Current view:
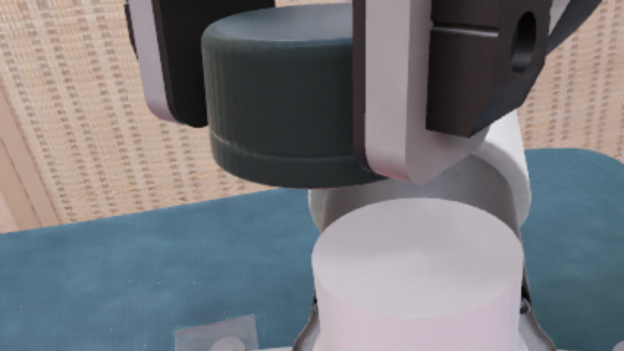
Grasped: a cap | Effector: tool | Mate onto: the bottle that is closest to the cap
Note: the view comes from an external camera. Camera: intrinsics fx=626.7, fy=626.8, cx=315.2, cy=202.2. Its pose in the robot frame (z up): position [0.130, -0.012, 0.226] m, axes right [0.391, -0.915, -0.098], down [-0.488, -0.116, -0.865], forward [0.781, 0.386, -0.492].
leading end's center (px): (323, 145)
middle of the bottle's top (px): (414, 248)
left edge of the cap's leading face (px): (213, 148)
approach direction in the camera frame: [0.10, 0.87, 0.49]
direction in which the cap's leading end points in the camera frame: [0.05, 0.90, 0.43]
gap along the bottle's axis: 0.9 cm
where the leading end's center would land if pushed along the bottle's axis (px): (328, 201)
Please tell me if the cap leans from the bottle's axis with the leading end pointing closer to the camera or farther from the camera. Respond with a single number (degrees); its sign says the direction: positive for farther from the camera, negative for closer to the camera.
-4
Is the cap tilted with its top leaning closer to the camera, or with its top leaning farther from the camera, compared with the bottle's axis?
farther
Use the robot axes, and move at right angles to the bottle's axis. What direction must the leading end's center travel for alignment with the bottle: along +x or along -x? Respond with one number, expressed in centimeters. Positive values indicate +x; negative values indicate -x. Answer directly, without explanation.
-0.9
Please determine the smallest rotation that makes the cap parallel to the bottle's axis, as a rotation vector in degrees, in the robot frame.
[-1, -5, 0]
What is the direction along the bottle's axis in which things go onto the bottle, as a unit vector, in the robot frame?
[0.00, 0.00, -1.00]
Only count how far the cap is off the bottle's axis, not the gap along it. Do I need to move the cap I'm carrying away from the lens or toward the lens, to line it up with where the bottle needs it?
I need to move it toward the lens.
